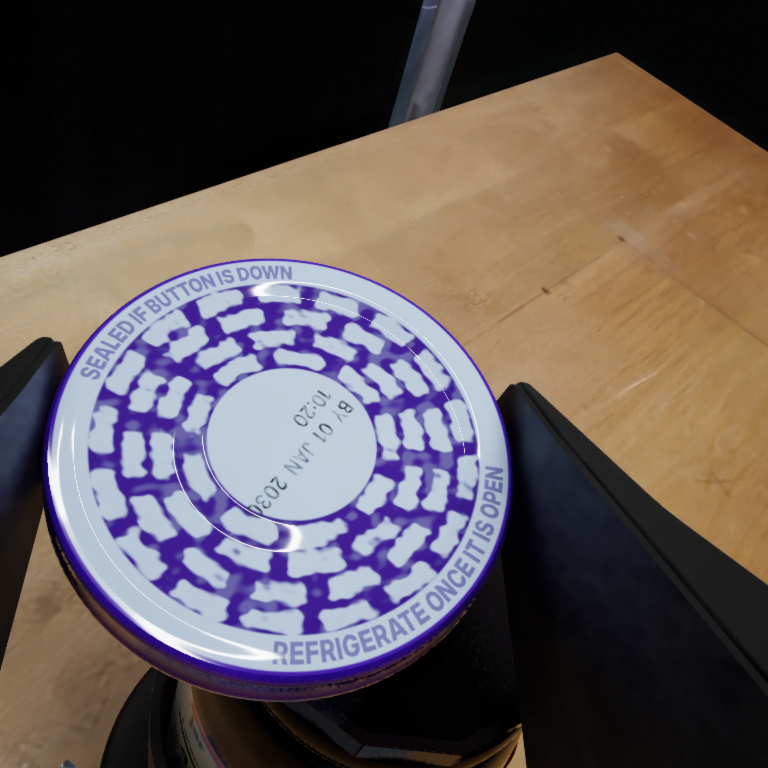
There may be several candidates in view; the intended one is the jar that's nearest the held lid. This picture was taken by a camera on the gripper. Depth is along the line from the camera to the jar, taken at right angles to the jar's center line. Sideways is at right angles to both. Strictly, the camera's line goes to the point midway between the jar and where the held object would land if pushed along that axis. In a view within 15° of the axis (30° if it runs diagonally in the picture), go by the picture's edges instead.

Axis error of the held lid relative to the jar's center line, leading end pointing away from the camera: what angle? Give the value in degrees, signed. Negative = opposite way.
9
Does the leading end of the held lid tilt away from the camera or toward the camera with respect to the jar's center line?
Away
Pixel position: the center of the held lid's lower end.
[287, 462]
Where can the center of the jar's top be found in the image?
[413, 572]
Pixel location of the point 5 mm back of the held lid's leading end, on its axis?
[291, 447]
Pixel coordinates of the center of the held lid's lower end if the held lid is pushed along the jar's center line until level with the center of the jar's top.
[262, 541]
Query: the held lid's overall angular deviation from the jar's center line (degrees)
9°
